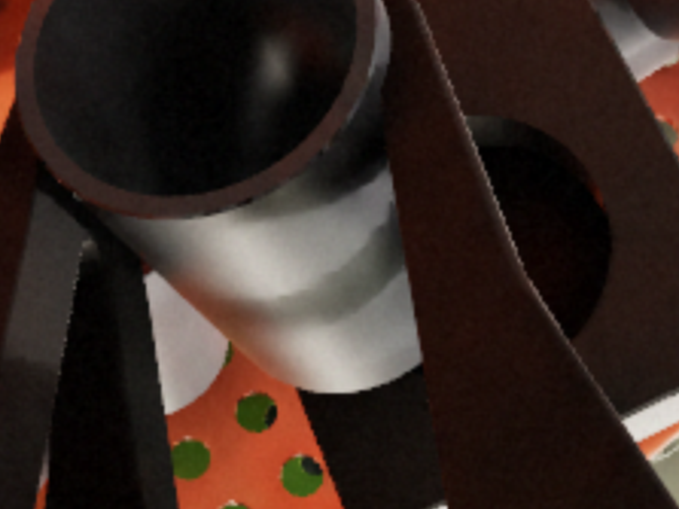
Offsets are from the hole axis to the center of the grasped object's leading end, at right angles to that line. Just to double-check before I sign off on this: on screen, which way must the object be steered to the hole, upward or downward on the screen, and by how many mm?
Upward, 3.1 mm
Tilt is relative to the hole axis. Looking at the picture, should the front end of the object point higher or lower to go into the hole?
higher
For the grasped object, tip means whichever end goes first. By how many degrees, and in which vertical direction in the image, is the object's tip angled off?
5° down
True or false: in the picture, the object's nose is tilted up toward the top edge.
False
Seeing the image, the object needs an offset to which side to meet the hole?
The right
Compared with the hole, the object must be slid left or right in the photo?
Right
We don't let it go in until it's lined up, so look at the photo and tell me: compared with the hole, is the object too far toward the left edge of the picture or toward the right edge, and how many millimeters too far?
Toward the left edge, 14.3 mm
